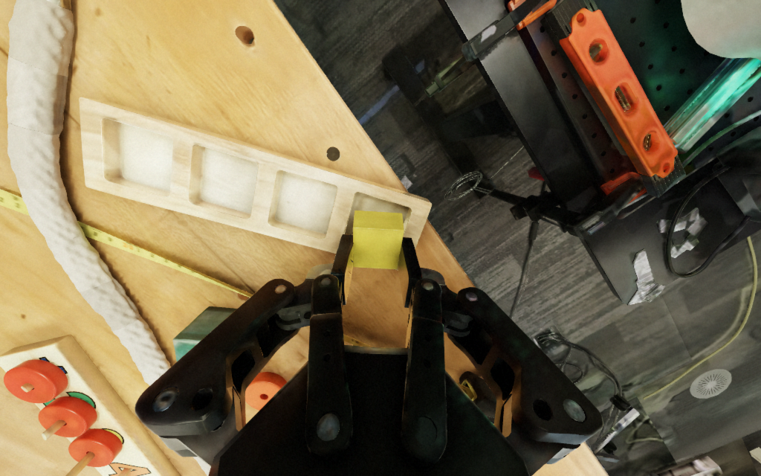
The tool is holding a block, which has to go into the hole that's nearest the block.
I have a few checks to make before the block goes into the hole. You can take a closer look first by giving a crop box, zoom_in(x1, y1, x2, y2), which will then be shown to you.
zoom_in(310, 160, 440, 290)
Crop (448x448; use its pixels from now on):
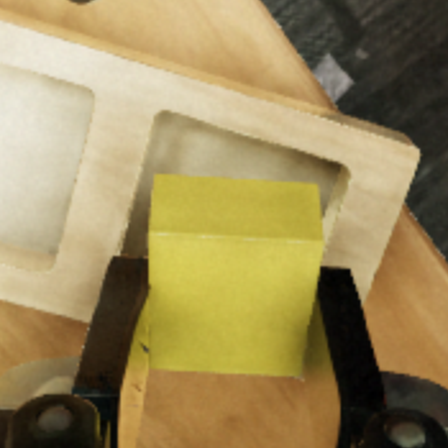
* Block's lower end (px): (230, 249)
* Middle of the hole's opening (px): (227, 230)
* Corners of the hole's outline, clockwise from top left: (156, 106), (354, 166), (291, 342), (105, 291)
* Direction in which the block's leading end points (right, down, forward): [-0.01, -0.66, 0.75]
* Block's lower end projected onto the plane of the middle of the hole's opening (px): (230, 229)
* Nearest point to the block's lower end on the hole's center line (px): (227, 250)

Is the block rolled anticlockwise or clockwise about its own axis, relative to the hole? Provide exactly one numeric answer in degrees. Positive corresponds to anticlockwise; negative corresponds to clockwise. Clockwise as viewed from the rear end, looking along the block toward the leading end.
13

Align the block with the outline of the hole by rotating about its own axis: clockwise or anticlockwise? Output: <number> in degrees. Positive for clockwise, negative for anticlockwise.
13

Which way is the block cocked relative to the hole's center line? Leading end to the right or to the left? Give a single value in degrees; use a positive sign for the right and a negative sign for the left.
1

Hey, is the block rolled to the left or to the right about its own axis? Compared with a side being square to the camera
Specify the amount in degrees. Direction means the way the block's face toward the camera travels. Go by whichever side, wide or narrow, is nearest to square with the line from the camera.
3 deg right

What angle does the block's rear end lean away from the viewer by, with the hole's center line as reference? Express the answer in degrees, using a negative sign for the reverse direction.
23

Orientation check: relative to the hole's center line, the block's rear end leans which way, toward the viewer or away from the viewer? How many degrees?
23 deg away
